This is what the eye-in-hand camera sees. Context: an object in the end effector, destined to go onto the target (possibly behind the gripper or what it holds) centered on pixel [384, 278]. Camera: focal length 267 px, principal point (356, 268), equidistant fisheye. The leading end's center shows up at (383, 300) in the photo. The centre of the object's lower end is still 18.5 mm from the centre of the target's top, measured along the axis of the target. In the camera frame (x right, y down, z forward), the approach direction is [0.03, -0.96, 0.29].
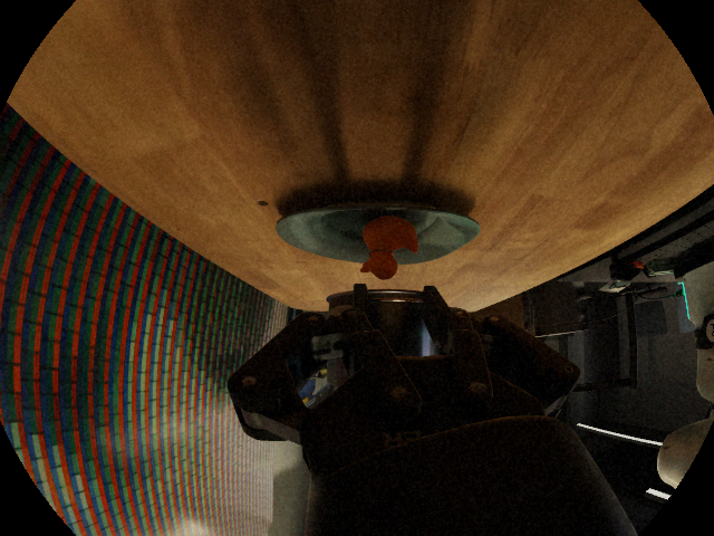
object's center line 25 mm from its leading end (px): (383, 330)
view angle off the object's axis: 80°
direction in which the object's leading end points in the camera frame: [0.02, -0.96, 0.28]
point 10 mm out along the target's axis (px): (384, 289)
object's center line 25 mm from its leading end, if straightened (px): (383, 330)
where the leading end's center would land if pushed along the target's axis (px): (384, 278)
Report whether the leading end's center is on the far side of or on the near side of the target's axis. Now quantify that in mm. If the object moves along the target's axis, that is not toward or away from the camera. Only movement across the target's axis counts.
Can't tell exactly from this view: probably between 11.0 mm to the near side and 5.0 mm to the far side. I'd look again from closer, or from another side.
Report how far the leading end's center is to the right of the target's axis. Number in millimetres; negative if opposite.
0.0
